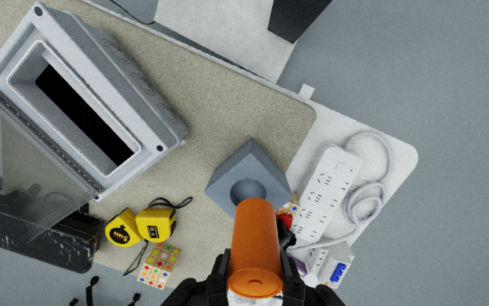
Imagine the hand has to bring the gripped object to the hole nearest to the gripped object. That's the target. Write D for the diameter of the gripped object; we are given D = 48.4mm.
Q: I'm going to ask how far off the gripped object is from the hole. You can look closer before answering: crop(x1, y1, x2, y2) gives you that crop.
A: crop(140, 116, 330, 306)
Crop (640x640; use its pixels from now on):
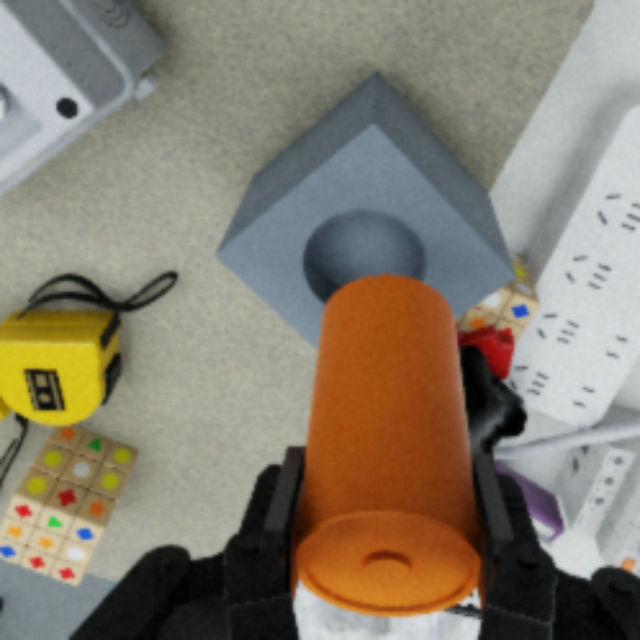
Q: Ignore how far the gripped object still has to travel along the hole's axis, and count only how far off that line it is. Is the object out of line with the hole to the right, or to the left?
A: right
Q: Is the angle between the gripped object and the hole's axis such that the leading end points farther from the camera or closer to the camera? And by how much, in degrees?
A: 9° closer
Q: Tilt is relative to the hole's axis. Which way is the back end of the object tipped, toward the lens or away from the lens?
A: Away from the lens
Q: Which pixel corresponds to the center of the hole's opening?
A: (364, 266)
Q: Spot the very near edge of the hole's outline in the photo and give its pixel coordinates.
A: (365, 210)
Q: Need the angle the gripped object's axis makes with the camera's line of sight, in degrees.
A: 47
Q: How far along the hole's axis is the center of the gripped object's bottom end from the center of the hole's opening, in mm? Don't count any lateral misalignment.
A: 38 mm
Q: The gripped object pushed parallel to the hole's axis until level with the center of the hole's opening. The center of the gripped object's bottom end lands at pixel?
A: (387, 266)
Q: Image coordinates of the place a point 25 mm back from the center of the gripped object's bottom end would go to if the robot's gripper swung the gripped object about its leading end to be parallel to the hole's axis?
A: (388, 372)
